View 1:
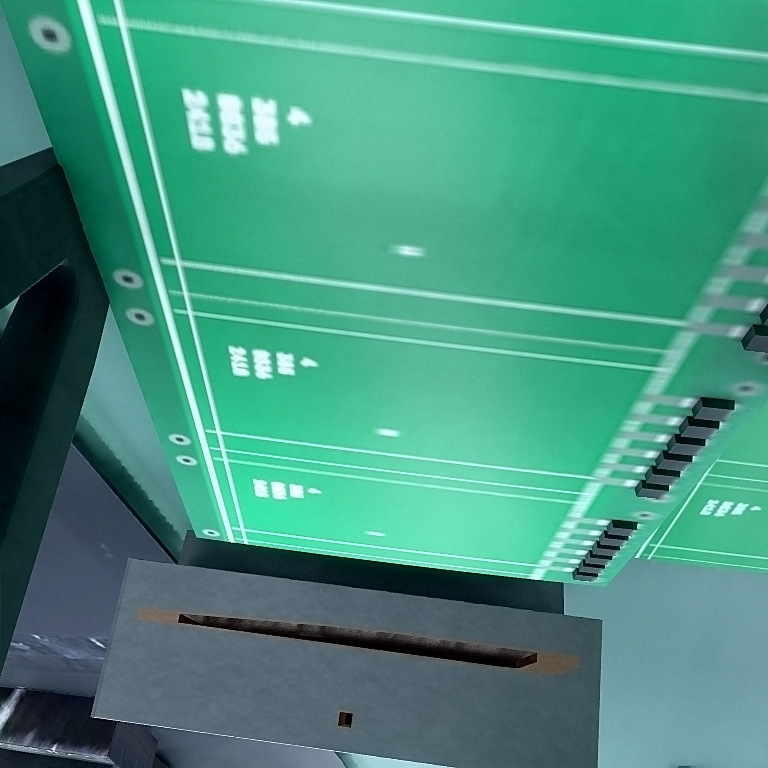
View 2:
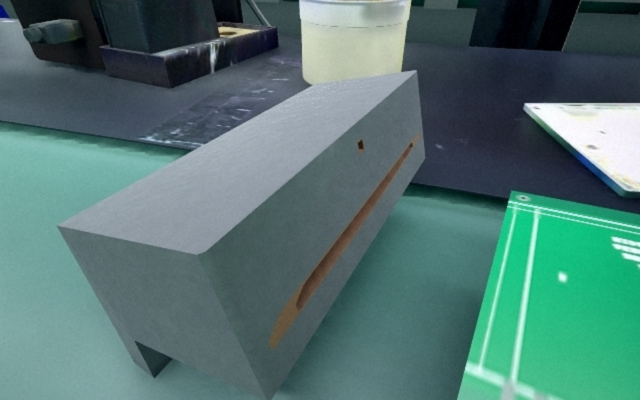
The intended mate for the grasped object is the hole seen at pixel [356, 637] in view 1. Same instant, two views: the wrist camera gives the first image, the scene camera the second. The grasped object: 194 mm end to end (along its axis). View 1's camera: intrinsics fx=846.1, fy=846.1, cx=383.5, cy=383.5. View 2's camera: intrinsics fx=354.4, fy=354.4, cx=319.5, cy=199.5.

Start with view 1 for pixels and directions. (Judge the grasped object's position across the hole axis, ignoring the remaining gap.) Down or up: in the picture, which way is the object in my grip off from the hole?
up
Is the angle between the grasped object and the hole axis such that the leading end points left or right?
left
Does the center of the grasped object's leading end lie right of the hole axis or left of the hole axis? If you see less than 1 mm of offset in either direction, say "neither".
right
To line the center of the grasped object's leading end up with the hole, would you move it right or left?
left
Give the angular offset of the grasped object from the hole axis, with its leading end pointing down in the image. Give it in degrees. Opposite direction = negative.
10
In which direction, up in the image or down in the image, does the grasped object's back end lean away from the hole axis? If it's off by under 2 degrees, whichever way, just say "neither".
up
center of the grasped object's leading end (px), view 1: (400, 559)
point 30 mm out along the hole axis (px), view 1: (351, 624)
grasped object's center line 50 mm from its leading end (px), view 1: (424, 438)
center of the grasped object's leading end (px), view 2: (489, 275)
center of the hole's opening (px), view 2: (371, 202)
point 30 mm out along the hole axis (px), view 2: (487, 210)
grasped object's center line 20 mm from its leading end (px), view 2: (590, 306)
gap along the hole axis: 31 mm
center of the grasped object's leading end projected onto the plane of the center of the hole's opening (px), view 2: (368, 256)
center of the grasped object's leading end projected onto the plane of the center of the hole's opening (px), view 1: (398, 583)
